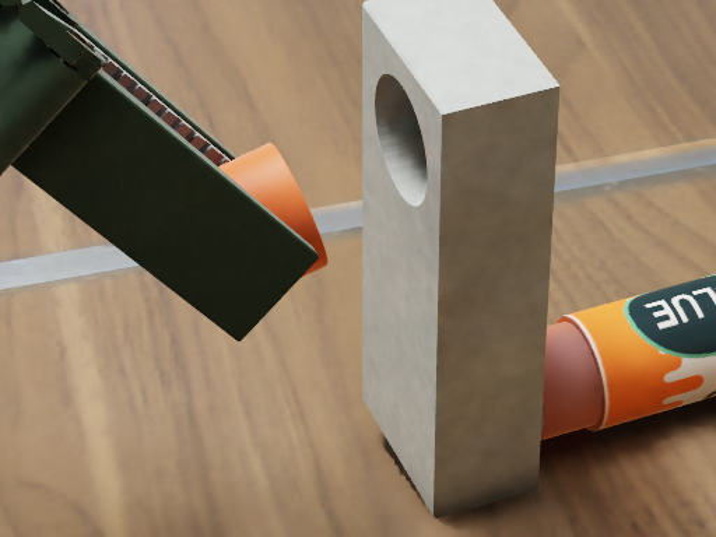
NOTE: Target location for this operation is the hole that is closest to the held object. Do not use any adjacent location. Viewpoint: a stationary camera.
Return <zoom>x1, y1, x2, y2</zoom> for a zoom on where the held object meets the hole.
<zoom>210, 0, 520, 310</zoom>
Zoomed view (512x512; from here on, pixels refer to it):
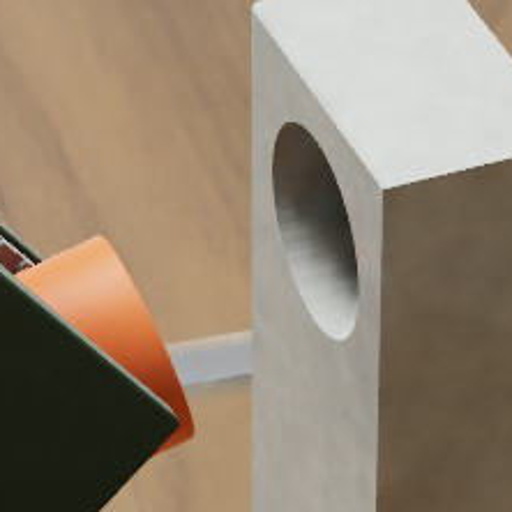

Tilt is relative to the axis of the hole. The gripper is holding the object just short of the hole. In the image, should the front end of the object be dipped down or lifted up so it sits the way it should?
down

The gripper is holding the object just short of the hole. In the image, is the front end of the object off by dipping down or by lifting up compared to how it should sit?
up

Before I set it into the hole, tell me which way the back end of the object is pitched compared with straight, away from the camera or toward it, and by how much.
Away from the camera by 9.4°

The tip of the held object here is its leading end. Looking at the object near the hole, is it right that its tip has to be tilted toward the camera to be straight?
No

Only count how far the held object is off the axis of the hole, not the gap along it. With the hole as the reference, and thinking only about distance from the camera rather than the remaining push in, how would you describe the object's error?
Closer to the camera than the target

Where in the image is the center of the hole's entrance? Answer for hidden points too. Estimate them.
(314, 231)

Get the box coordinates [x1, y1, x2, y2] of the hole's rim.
[272, 121, 358, 339]

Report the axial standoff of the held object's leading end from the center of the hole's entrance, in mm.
26.1 mm

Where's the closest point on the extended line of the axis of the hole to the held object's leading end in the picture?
(119, 279)

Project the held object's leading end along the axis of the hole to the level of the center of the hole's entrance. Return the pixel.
(343, 287)

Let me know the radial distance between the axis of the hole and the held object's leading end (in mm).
9.5 mm
